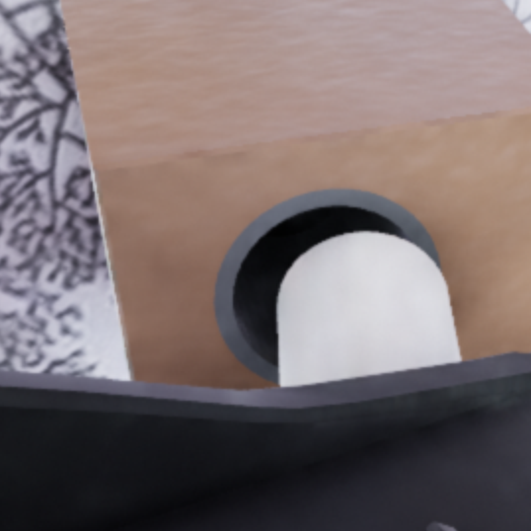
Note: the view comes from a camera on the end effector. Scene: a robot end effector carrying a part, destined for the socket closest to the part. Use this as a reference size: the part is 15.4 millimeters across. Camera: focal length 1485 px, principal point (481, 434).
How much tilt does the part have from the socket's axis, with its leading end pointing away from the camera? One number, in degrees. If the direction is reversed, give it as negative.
0
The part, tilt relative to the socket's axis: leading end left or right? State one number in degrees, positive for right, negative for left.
10
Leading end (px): (362, 300)
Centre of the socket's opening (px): (330, 293)
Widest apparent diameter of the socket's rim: 194 px
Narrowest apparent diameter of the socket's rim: 165 px
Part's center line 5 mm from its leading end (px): (366, 332)
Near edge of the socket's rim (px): (295, 214)
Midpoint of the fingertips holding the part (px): (437, 431)
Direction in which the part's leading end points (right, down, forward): [-0.13, -0.64, 0.76]
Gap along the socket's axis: 3.1 mm
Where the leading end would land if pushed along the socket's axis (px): (355, 283)
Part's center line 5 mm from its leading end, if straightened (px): (375, 328)
